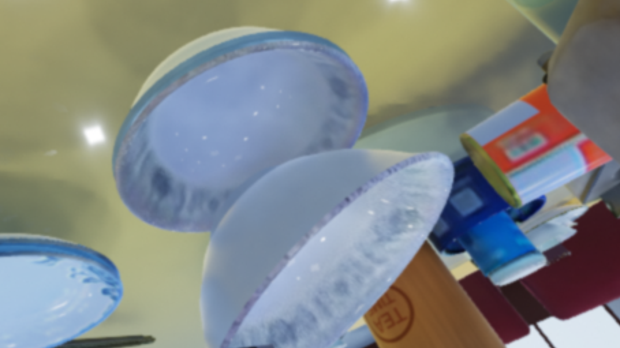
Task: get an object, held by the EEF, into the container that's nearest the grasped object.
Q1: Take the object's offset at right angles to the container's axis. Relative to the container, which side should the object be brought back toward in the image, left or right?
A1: Right

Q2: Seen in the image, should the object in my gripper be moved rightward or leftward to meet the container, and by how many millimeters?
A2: Rightward, 6.8 mm

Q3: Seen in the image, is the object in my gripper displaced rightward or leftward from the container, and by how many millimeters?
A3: Leftward, 6.8 mm

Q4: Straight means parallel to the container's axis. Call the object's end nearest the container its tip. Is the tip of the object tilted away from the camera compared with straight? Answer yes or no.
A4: yes

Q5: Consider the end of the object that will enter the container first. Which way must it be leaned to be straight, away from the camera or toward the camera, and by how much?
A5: Toward the camera, 3.6°

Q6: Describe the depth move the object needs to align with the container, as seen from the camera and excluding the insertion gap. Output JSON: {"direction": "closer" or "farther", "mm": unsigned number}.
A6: {"direction": "closer", "mm": 5.6}

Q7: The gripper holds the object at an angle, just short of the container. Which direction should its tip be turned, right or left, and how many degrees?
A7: Right, 18.9 degrees

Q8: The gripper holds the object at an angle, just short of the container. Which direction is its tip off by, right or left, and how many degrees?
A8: Left, 18.9 degrees

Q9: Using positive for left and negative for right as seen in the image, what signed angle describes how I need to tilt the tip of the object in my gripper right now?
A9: -18.9°
